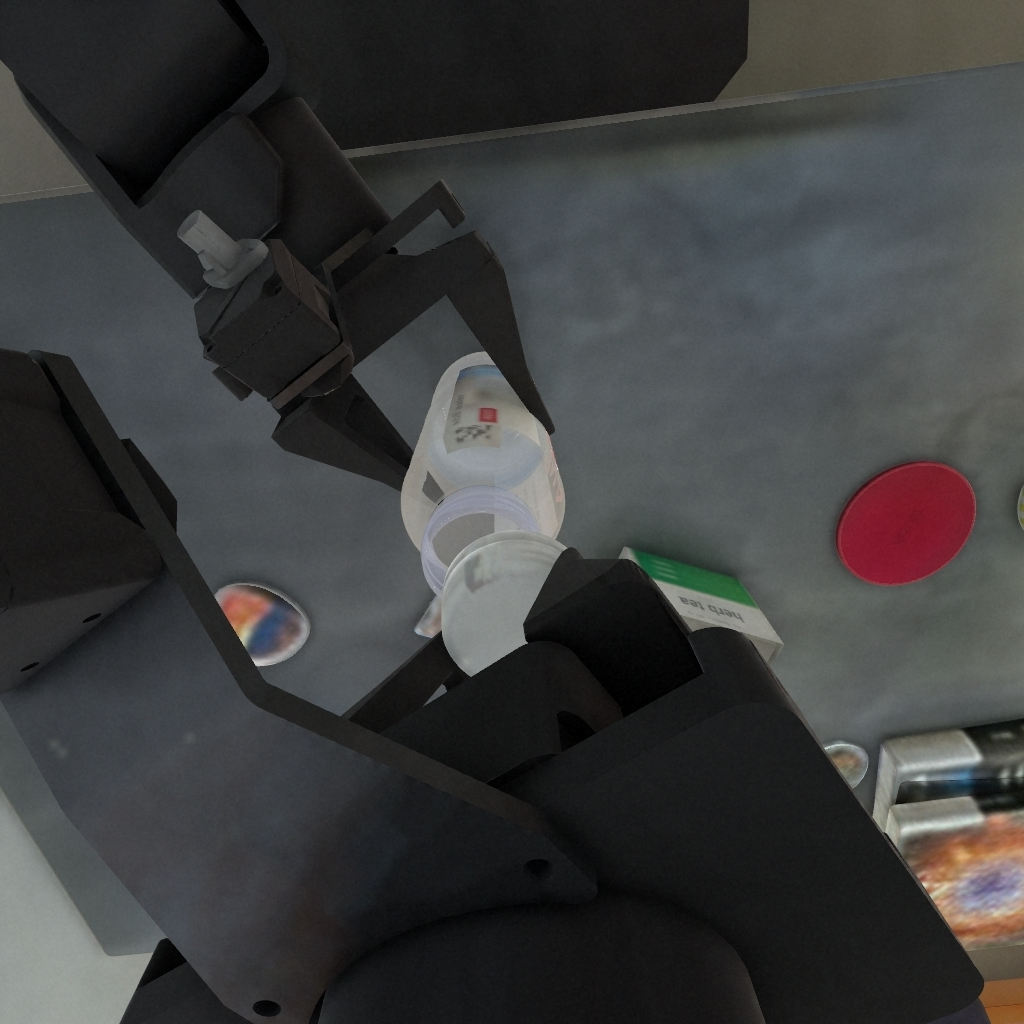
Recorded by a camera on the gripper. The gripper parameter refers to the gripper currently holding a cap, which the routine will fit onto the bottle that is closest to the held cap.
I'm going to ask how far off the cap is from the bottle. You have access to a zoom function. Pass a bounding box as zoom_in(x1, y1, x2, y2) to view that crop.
zoom_in(350, 470, 650, 770)
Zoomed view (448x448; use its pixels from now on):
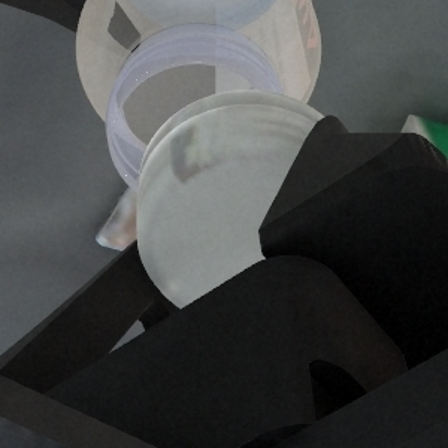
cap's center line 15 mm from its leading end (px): (249, 227)
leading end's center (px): (246, 182)
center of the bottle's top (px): (196, 139)

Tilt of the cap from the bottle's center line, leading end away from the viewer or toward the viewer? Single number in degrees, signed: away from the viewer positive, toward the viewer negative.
-0.1

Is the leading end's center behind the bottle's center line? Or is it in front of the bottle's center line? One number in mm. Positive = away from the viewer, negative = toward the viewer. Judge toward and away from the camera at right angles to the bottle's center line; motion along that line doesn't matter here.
7.6

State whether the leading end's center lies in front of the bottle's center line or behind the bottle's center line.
behind
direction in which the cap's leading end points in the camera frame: [-0.02, -0.41, 0.91]
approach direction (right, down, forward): [-0.03, -0.41, 0.91]
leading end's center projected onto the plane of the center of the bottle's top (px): (246, 172)
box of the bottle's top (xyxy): [108, 60, 284, 213]
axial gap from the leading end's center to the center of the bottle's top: 4.0 mm
